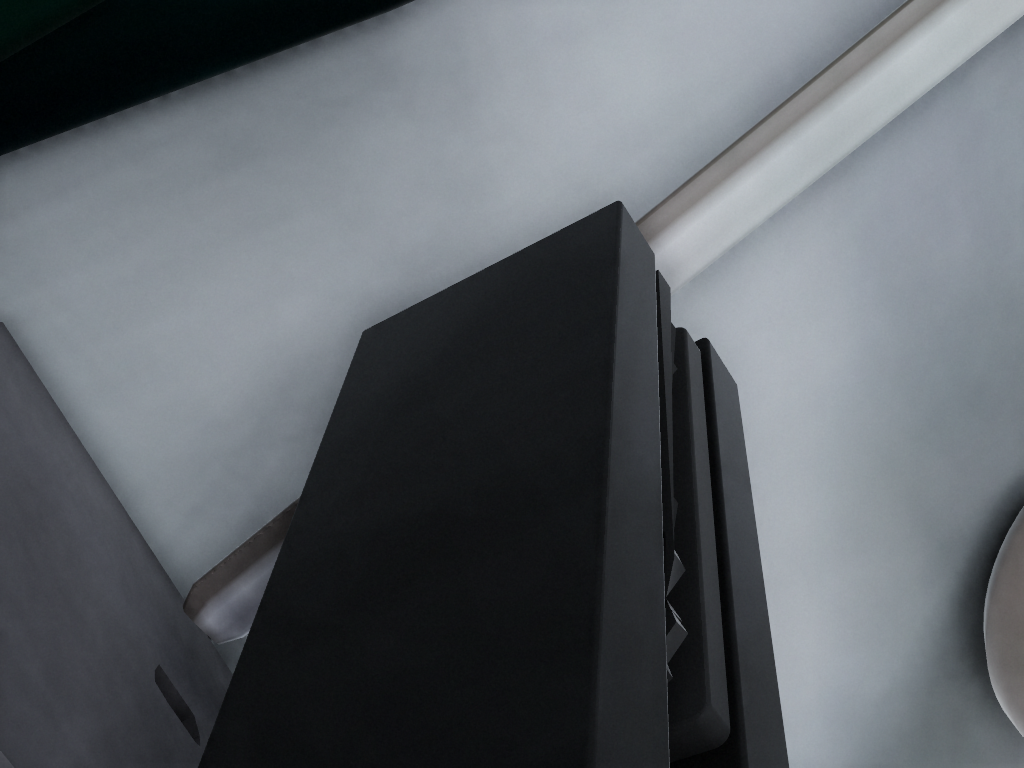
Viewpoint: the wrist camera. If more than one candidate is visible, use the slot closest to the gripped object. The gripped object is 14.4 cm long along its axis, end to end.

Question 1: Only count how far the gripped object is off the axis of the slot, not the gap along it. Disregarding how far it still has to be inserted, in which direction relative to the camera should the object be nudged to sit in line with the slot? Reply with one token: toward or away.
away

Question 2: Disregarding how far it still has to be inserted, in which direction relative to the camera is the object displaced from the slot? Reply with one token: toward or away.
toward

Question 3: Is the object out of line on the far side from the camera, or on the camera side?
On the camera side, 4 mm.

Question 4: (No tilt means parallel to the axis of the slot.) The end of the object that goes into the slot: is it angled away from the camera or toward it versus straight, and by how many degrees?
Away from the camera, 2°

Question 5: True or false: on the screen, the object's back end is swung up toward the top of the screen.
True

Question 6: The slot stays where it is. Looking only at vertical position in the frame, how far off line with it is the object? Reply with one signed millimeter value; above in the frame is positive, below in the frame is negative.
+6 mm

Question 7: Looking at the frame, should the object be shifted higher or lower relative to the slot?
Lower

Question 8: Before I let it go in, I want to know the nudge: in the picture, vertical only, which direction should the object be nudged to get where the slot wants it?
Down
